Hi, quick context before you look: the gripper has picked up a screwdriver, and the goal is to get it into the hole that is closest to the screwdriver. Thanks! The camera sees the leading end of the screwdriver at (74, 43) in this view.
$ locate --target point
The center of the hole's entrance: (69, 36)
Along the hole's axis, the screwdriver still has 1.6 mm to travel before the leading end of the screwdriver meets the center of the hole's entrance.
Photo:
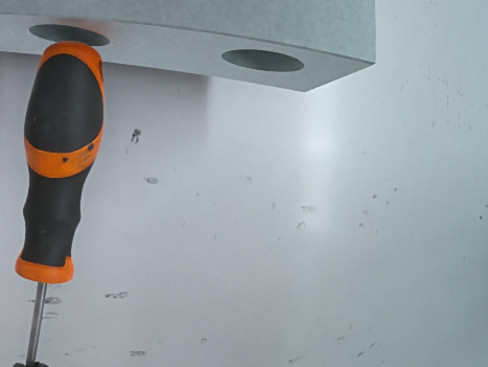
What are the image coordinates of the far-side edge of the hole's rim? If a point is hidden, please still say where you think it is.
(68, 44)
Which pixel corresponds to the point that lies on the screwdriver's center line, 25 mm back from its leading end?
(65, 114)
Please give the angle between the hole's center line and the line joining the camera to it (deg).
77.3
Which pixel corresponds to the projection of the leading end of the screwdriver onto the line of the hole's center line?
(68, 40)
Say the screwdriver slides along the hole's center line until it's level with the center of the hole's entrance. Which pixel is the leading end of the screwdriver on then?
(75, 39)
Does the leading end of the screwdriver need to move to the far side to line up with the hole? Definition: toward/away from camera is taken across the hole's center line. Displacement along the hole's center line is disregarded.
No
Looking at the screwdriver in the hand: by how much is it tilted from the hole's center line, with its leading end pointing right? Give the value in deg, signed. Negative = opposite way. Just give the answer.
-1.4
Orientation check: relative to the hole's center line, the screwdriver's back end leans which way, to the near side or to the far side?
Near side
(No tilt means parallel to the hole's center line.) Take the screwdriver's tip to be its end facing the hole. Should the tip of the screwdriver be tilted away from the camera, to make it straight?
No
